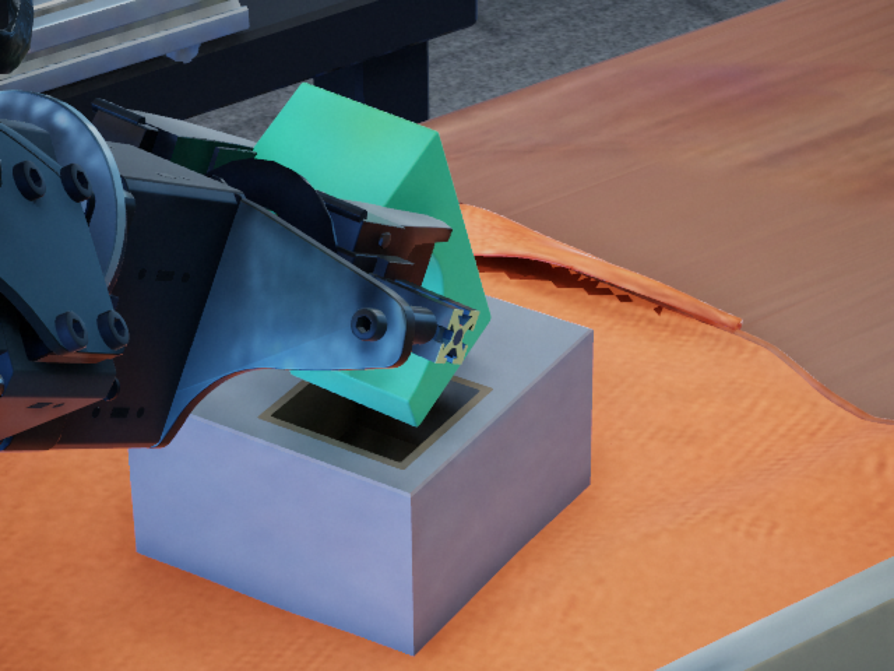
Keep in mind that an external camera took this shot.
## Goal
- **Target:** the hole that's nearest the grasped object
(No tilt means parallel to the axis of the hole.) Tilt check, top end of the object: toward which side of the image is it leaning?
Left
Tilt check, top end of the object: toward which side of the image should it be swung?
Right
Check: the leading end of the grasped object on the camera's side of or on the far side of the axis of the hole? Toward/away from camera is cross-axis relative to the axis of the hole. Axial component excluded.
Far side
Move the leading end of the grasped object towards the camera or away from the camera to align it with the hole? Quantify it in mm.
Towards, 4.8 mm
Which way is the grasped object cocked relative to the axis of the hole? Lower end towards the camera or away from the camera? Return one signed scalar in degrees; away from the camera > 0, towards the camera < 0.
22
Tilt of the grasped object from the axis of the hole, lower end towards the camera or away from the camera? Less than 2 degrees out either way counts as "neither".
Away
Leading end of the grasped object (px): [391, 347]
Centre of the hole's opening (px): [376, 403]
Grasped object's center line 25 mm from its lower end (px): [366, 273]
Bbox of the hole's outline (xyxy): [269, 347, 480, 462]
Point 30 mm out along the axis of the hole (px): [372, 274]
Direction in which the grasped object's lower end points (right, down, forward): [0.18, 0.57, 0.80]
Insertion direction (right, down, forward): [0.01, 0.84, 0.54]
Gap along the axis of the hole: 10.0 mm
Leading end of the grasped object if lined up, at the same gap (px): [374, 361]
